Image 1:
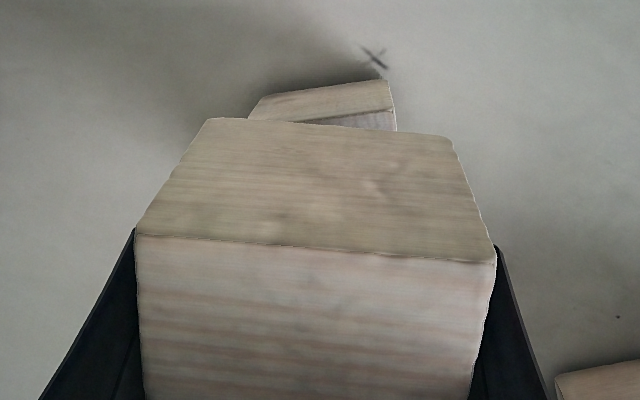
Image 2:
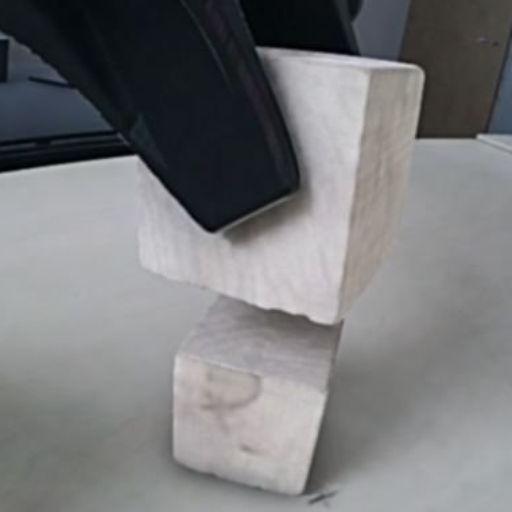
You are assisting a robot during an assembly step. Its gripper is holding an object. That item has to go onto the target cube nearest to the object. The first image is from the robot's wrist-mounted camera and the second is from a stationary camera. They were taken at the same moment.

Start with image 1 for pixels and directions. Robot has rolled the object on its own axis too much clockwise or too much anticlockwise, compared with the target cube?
clockwise
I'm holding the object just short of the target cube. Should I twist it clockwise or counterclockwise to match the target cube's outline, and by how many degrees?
Counterclockwise, 13 degrees.
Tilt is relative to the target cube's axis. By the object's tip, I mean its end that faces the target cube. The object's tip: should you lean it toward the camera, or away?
away
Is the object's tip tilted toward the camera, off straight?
Yes.
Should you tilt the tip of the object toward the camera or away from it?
away
